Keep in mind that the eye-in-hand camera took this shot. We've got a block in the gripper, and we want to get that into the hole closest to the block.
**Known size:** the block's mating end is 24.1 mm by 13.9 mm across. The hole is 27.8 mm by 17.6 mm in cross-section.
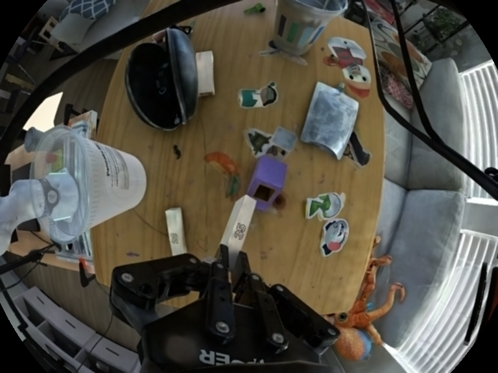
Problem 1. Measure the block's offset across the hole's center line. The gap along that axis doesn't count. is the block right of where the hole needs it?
no
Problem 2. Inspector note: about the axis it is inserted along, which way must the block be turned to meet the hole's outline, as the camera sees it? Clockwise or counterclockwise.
counterclockwise
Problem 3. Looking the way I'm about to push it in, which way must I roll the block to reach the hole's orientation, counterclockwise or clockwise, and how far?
Counterclockwise, 16.0°.
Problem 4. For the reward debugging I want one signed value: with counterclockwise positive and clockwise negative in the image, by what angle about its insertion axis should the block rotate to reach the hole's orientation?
16.0°
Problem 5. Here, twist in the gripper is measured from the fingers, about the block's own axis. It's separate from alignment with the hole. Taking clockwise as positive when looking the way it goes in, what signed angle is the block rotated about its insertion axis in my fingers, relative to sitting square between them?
8.4°
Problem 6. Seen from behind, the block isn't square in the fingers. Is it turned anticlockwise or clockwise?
clockwise
